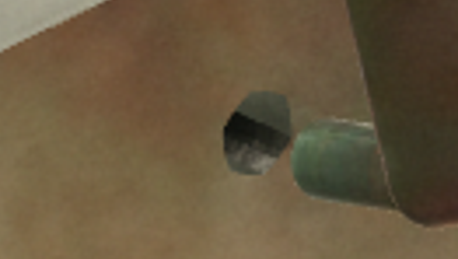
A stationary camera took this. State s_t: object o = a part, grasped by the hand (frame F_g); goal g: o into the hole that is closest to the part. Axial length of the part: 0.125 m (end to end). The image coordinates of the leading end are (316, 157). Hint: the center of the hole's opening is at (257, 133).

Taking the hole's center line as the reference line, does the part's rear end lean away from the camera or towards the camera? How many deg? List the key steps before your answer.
Leading end at (316, 157)
10 mm back along its center line: (397, 171)
If it were straight, that would be at (396, 192)
The difference has a component of 6.4 px towards the camera
At about 8.54 px/mm, that's 6.4 / 8.54 = 0.7 mm
Its rear end leans asin(0.7 / 10) = 4° that way, so its leading end points away from the camera
Final answer: Towards, 4°
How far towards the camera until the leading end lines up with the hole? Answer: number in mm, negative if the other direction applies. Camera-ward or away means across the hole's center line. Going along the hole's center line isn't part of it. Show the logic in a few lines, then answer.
Leading end at (316, 157), hole at (257, 133)
Gap along the axis ≈ 11.6 mm
Pushed straight in, it lands at (227, 117)
Its miss has a component of 33.7 px towards the camera
Scale that way ≈ 8.49 px/mm
Offset = 33.7 / 8.49 = 4.0 mm
Final answer: -4.0
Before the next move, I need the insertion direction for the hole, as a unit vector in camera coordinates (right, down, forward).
[-0.64, -0.31, 0.70]
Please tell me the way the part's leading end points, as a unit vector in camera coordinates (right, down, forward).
[-0.65, -0.14, 0.75]
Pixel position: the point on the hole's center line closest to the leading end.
(346, 173)
